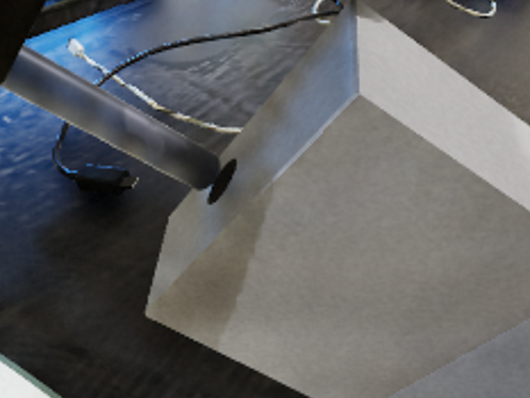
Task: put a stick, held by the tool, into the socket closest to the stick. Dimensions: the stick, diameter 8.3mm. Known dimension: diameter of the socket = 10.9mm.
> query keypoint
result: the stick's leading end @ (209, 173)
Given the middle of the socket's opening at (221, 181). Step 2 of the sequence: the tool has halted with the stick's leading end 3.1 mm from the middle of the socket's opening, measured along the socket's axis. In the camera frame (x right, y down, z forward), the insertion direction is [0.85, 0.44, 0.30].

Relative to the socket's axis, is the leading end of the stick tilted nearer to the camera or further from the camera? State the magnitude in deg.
Further, 13°
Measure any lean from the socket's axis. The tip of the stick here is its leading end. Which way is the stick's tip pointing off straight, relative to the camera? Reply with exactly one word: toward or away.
away
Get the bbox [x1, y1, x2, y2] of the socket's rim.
[207, 158, 236, 205]
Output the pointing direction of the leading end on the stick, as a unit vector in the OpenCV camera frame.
[0.80, 0.35, 0.49]
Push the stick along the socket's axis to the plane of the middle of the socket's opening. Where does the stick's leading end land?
(222, 181)
